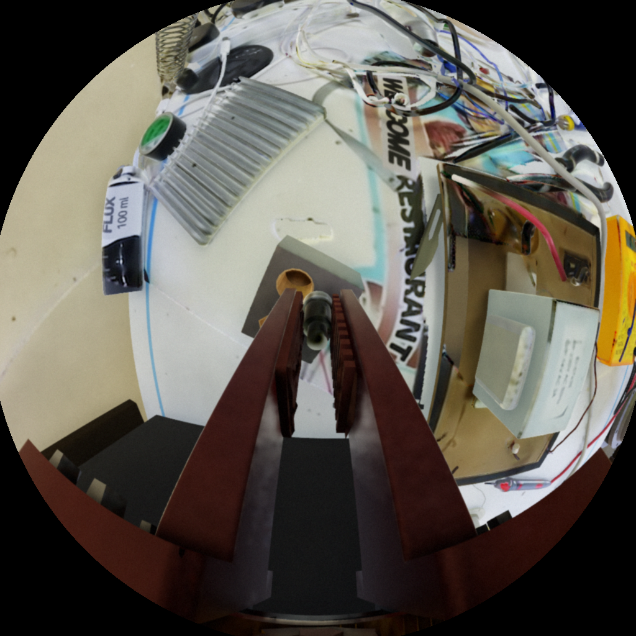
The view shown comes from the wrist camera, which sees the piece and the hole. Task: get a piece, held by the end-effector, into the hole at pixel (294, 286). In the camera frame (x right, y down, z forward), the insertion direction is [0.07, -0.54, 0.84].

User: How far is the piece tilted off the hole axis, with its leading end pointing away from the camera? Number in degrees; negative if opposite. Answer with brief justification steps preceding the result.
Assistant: Leading end at [317, 303]
20 mm back along its center line: [317, 328]
If it were straight, that would be at [313, 331]
The difference has a component of 3.1 px nearer to the camera
At about 2.33 px/mm, that's 3.1 / 2.33 = 1.3 mm
Its back end leans asin(1.3 / 20) = 4° that way, so its leading end points further from the camera
=> 4

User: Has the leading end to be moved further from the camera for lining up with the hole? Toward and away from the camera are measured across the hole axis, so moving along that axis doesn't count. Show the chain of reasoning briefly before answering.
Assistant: Leading end at [317, 303], hole at [294, 286]
Gap along the axis ≈ 2.6 mm
Pushed straight in, it lands at [318, 300]
Its miss has a component of 7.7 px further from the camera
Scale that way ≈ 2.06 px/mm
Offset = 7.7 / 2.06 = 3.7 mm
=> no

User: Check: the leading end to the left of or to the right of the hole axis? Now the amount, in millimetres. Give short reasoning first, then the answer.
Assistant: Leading end at [317, 303], hole at [294, 286]
Gap along the axis ≈ 2.6 mm
Pushed straight in, it lands at [318, 300]
Its miss has a component of 26.4 px to the right
Scale that way ≈ 2.32 px/mm
Offset = 26.4 / 2.32 = 11.4 mm
=> right, 11.4 mm

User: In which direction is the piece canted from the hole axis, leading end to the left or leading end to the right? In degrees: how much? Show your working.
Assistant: Leading end at [317, 303]
20 mm back along its center line: [317, 328]
If it were straight, that would be at [313, 331]
The difference has a component of 2.8 px to the right
At about 2.85 px/mm, that's 2.8 / 2.85 = 1.0 mm
Its back end leans asin(1.0 / 20) = 3° that way, so its leading end points to the left
=> left, 3°
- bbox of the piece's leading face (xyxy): [303, 290, 332, 316]
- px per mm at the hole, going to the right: 2.3
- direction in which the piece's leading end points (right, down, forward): [0.01, -0.49, 0.87]
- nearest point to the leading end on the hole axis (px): [293, 289]
